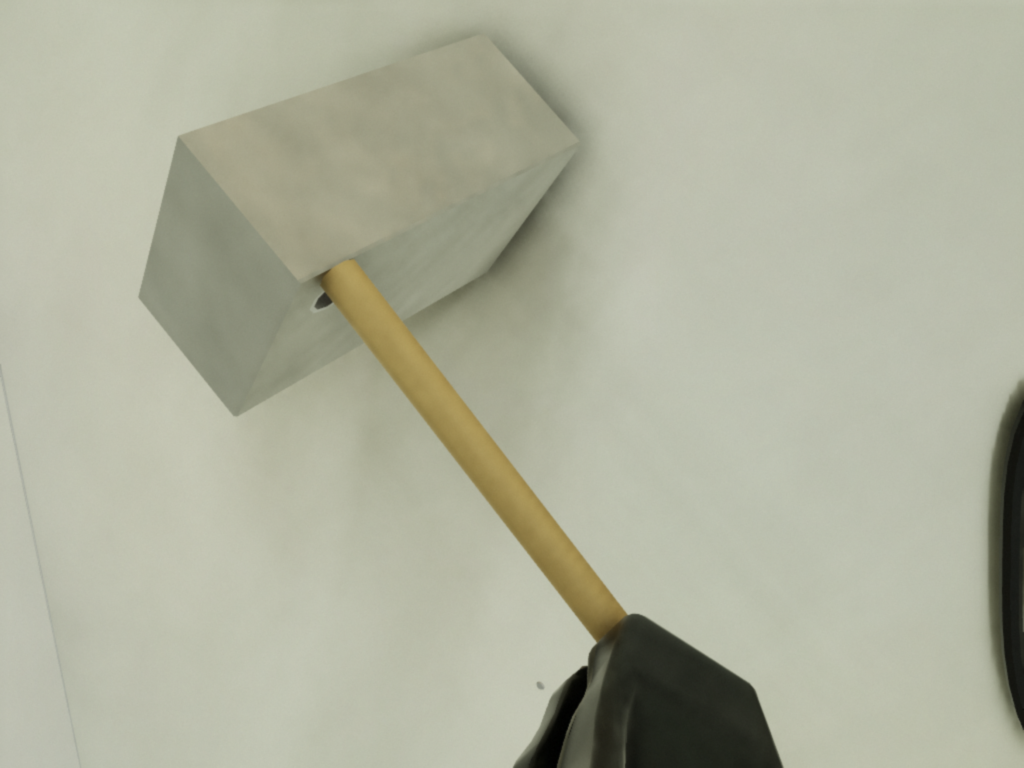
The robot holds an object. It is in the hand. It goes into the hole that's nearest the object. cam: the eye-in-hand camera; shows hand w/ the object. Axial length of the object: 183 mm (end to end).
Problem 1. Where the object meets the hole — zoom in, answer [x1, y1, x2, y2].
[290, 200, 510, 420]
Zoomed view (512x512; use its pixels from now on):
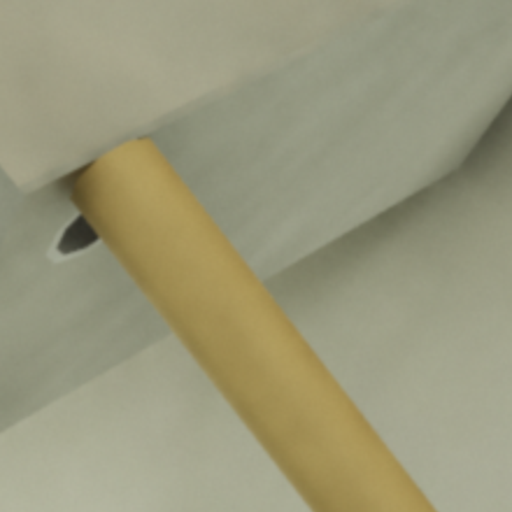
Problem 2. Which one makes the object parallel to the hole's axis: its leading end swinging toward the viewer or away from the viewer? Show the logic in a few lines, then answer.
If it were straight, the object would be seen about 73° from end-on
It's seen about 67° from end-on
Its back end leans 73 - 67 = 6° toward the viewer, so its leading end points away from the viewer
So: Toward
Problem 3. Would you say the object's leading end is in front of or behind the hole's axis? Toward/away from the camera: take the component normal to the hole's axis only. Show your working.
Leading end at [113, 173], hole at [102, 217]
Gap along the axis ≈ 0.5 mm
Pushed straight in, it lands at [108, 166]
Its miss has a component of 35.3 px toward the viewer
Scale that way ≈ 4.5 px/mm
Offset = 35.3 / 4.5 = 7.8 mm
So: In front
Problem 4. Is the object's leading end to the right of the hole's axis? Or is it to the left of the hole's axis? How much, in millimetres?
Right, 2.5 mm
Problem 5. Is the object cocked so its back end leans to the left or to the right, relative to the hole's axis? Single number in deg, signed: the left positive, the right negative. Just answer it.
2
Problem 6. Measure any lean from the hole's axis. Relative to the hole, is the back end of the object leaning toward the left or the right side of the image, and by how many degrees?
Toward the left side, 2 degrees
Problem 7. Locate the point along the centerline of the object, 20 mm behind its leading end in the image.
[295, 408]
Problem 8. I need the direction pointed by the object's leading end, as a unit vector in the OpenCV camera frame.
[-0.61, -0.77, 0.20]
